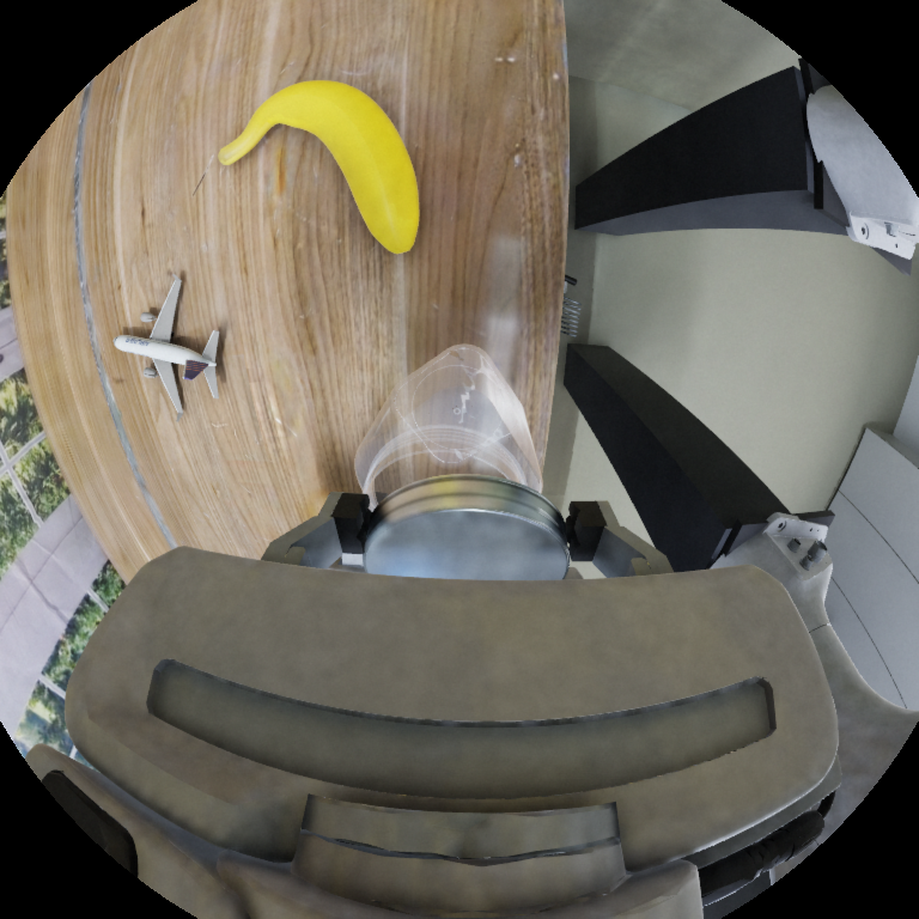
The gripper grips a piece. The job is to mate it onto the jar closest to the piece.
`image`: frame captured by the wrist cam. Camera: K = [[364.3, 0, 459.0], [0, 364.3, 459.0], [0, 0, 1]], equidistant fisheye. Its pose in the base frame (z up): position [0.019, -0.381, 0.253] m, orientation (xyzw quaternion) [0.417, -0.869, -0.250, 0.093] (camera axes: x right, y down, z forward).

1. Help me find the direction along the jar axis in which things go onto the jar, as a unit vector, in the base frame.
[0.00, 0.00, -1.00]

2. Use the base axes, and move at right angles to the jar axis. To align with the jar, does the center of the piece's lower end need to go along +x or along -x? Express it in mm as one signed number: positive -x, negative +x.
-7.4

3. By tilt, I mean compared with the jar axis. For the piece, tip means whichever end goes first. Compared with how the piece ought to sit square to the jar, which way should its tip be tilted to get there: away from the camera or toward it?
Away from the camera

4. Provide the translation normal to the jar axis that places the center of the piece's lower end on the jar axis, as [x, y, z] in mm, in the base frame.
[7.4, 8.3, 0.0]

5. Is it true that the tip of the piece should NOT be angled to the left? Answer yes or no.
yes

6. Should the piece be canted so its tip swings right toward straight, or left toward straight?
Right
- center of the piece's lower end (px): (466, 545)
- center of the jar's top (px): (442, 523)
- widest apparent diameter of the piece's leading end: 199 px
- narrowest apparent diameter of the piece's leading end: 119 px
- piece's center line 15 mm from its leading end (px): (465, 576)
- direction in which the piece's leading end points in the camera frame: [0.03, -0.66, 0.75]
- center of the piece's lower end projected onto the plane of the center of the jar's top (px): (467, 524)
